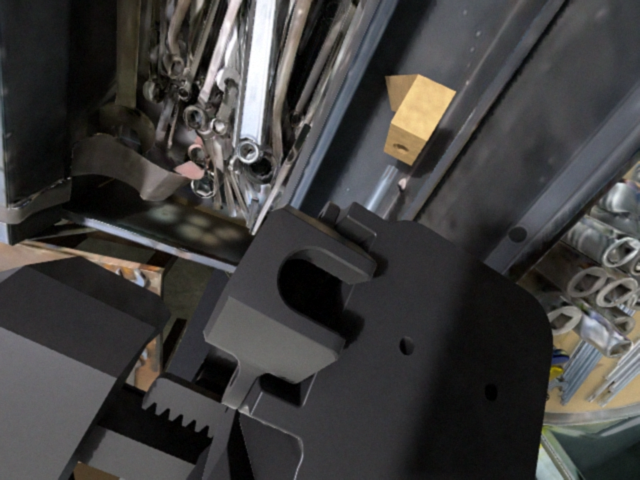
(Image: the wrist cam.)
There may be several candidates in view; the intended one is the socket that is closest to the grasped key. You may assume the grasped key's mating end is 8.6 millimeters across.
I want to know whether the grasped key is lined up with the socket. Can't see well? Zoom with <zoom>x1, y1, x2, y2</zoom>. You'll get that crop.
<zoom>350, 130, 450, 230</zoom>
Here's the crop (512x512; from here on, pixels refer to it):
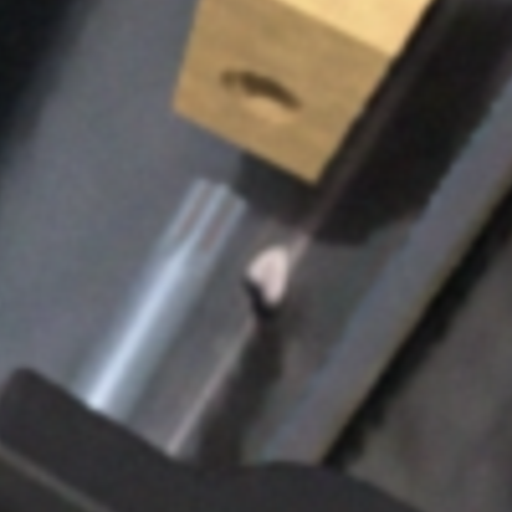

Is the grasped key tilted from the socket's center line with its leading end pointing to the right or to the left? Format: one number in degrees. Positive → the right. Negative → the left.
0

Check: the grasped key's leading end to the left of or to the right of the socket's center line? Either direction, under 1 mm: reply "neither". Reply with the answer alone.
right

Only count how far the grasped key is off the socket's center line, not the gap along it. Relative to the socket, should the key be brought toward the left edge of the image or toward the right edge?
It should be brought toward the left edge.

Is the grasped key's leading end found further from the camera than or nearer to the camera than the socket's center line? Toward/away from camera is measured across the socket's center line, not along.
nearer

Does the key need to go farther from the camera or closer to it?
Farther from the camera, by 3.0 mm.
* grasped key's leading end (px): (221, 194)
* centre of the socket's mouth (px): (263, 97)
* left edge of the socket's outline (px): (221, 75)
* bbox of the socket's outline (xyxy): [221, 69, 307, 124]
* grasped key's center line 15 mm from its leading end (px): (160, 298)
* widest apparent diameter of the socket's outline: 95 px
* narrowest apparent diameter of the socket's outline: 37 px
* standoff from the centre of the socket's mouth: 1.38 cm
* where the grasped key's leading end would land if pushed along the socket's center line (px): (279, 95)
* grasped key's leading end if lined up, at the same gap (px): (206, 195)
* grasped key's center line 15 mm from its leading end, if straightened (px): (158, 301)
